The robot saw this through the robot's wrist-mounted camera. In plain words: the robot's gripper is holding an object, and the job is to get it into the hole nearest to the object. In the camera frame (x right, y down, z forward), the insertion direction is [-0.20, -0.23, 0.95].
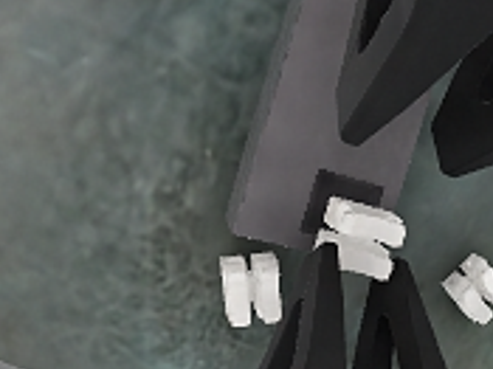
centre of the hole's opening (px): (342, 209)
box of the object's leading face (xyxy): [311, 195, 391, 266]
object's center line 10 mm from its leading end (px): (363, 243)
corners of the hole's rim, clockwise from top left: (318, 168), (385, 187), (365, 247), (299, 231)
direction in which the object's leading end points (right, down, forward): [-0.19, -0.25, 0.95]
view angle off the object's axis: 26°
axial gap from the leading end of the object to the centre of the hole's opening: 3 mm
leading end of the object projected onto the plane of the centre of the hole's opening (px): (349, 229)

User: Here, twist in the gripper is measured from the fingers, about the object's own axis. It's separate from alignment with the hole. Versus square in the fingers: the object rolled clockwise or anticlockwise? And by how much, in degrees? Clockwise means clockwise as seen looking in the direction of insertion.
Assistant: 0°

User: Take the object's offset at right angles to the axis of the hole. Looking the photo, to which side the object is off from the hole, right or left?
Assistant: Right

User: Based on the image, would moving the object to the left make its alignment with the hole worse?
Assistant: No

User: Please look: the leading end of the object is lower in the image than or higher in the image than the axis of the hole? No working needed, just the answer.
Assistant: lower

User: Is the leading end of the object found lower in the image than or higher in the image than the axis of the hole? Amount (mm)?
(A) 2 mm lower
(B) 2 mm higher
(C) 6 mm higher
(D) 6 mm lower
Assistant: D
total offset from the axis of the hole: 6 mm
